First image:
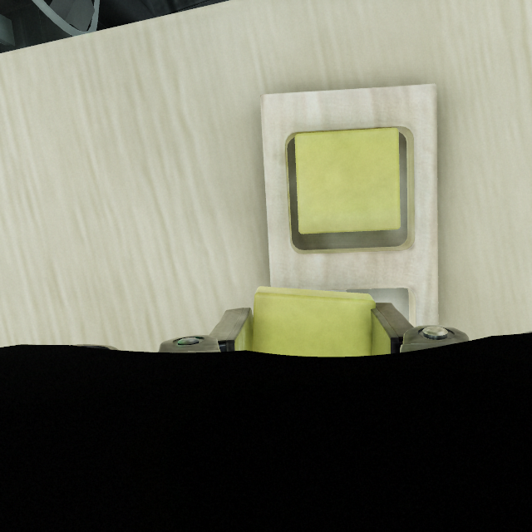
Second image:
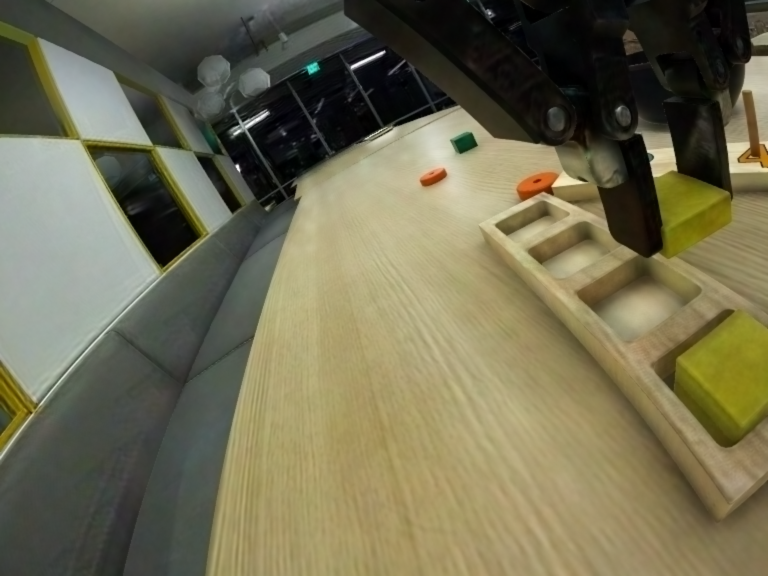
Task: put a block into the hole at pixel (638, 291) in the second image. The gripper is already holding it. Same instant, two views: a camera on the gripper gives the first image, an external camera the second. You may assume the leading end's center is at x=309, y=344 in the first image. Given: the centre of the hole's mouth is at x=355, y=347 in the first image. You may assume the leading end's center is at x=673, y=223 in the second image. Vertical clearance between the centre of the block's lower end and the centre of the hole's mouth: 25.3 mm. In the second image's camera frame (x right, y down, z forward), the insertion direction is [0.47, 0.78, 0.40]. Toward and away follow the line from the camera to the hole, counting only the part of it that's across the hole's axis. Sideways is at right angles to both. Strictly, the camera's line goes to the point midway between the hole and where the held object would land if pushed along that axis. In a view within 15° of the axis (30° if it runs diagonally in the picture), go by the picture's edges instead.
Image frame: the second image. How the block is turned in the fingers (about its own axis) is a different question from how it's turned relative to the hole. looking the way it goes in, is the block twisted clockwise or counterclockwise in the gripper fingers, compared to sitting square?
clockwise
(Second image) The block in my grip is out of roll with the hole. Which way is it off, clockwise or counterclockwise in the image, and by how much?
Clockwise, by 6°.
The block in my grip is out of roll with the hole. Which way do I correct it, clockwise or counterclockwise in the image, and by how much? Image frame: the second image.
Counterclockwise, by 6°.
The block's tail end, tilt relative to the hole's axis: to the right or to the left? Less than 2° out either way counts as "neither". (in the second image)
neither
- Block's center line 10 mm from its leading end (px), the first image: x=310, y=355
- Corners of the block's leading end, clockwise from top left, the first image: x=257, y=285, x=371, y=293, x=361, y=402, x=251, y=393
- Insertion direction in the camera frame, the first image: [0.08, -0.13, 0.99]
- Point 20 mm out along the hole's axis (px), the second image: x=631, y=246
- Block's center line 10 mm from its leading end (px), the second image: x=669, y=197
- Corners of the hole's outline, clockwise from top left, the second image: x=573, y=292, x=643, y=251, x=705, y=289, x=627, y=344
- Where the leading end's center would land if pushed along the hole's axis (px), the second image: x=678, y=283
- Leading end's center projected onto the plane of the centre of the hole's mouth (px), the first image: x=309, y=322
